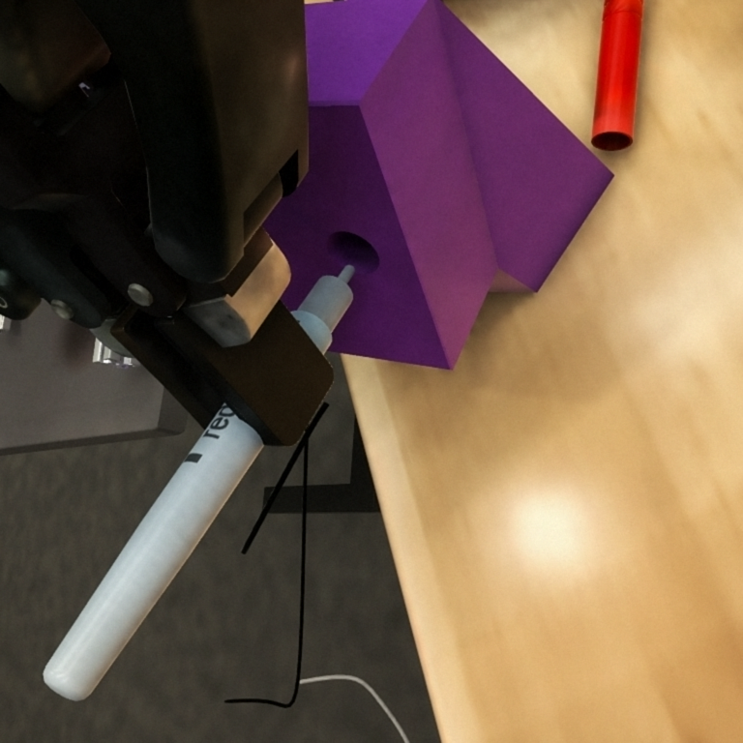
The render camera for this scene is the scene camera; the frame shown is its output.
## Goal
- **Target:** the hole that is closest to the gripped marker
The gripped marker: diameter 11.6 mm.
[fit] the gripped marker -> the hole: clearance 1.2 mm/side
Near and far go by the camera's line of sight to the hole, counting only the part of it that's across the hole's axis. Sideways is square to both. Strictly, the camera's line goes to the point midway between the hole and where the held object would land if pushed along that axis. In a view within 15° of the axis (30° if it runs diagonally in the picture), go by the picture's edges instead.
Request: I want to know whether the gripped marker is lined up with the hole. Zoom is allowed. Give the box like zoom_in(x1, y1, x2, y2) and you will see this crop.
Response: zoom_in(270, 210, 440, 380)
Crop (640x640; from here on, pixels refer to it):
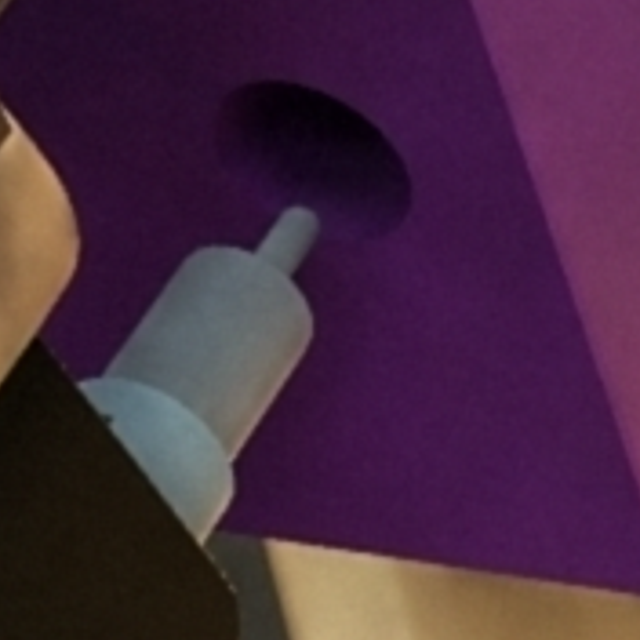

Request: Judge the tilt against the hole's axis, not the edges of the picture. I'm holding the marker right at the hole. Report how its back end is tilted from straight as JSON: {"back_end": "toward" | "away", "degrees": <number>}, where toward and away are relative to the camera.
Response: {"back_end": "toward", "degrees": 5}

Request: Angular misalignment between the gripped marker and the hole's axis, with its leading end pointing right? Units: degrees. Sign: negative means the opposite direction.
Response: 3

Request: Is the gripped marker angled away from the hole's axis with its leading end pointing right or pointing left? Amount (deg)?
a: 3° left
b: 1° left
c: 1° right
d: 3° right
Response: d

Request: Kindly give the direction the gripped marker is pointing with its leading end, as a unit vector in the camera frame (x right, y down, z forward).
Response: [0.42, -0.70, 0.58]

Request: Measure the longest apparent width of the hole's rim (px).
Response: 218 px

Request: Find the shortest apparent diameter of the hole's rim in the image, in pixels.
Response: 131 px

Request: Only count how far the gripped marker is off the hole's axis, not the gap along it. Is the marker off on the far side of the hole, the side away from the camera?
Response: Yes

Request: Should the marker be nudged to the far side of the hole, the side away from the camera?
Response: No

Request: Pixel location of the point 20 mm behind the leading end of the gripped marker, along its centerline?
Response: [164, 422]

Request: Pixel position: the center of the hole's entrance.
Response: [311, 162]

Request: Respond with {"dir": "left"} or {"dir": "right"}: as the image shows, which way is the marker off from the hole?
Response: {"dir": "right"}

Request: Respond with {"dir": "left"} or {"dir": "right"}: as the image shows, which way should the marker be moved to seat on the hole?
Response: {"dir": "left"}

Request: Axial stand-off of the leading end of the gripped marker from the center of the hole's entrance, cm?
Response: 0.2 cm

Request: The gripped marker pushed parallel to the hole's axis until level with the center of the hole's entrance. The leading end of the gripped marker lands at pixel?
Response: [319, 193]
